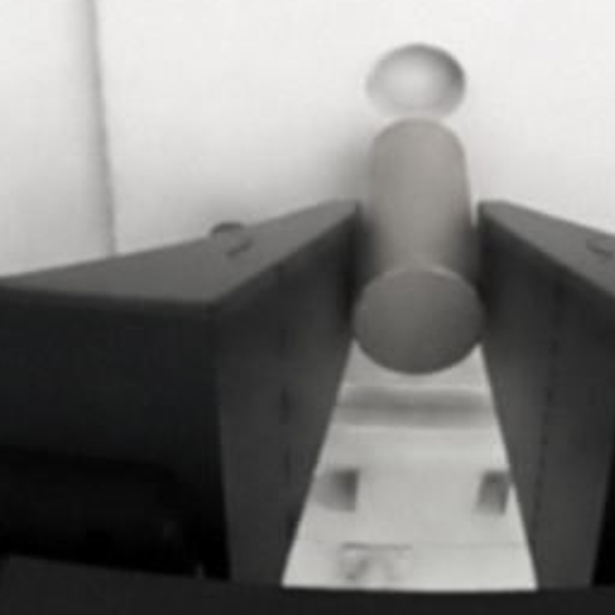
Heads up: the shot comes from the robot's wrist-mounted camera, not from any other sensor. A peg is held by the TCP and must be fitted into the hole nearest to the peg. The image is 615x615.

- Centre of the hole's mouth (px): (415, 87)
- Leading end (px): (416, 162)
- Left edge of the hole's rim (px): (365, 89)
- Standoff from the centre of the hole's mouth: 17.1 mm
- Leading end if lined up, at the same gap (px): (417, 146)
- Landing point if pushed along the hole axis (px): (414, 103)
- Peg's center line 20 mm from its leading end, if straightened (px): (418, 244)
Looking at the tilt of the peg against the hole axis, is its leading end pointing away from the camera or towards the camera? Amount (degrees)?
14° away
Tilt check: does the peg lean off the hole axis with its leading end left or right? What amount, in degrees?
0°
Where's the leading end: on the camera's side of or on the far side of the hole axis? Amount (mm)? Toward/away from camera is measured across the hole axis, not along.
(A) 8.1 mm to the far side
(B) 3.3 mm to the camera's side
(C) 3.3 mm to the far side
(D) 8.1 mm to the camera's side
C
